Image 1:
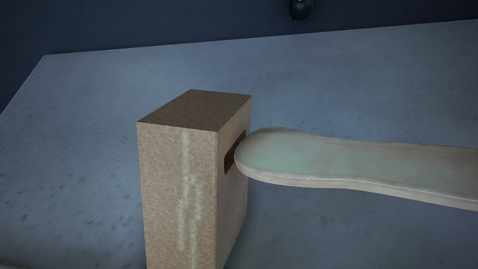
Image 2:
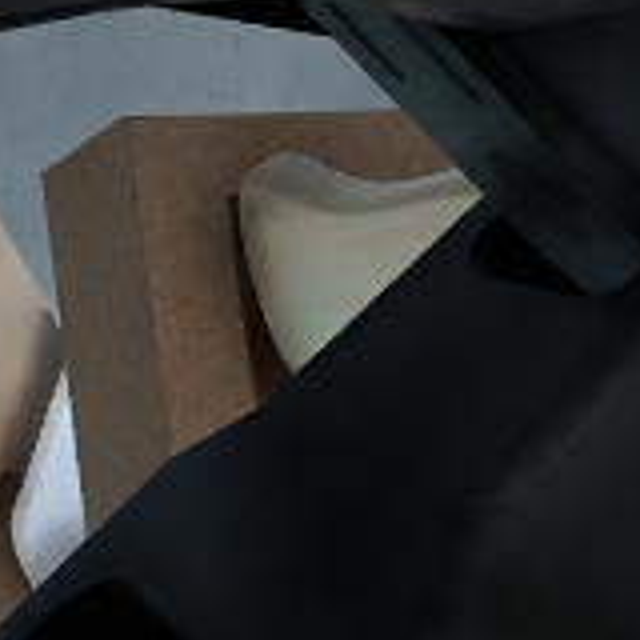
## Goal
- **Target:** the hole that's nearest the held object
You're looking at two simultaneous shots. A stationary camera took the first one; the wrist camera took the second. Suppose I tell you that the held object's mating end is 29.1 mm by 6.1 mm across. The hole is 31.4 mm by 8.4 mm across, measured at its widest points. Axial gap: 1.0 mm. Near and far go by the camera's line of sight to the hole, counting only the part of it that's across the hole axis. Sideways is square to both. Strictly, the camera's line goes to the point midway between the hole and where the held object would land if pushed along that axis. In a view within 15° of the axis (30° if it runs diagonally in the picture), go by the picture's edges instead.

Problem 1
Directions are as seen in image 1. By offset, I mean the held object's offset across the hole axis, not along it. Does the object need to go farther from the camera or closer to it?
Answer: Closer to the camera, by 2.6 mm.
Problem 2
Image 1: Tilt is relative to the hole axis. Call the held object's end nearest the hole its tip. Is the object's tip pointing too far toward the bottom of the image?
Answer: Yes
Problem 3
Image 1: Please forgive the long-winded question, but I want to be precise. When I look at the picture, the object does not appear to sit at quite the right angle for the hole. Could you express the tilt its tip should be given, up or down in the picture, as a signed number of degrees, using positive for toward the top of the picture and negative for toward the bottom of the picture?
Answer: +2°
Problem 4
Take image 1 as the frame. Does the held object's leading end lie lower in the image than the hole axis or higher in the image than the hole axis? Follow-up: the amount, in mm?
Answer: higher, 1.2 mm
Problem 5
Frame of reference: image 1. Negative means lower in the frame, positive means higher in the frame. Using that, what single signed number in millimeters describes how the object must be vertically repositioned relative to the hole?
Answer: -1.2 mm
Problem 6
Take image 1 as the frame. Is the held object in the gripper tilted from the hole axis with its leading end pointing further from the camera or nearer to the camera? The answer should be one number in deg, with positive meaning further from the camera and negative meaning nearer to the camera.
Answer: 16
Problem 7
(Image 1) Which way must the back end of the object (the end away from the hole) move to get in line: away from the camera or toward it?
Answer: Away from the camera
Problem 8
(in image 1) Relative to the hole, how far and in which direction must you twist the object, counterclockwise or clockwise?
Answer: Twist it 15° clockwise.
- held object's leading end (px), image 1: [240, 147]
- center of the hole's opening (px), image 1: [236, 150]
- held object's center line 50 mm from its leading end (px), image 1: [373, 160]
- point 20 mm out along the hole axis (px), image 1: [287, 157]
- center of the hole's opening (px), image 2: [271, 299]
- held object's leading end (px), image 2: [271, 274]
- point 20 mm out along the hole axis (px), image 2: [346, 263]
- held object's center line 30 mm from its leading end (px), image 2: [358, 282]
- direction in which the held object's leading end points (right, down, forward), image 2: [-0.42, 0.02, 0.91]
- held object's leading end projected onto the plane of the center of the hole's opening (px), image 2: [268, 275]
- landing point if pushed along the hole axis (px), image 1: [238, 147]
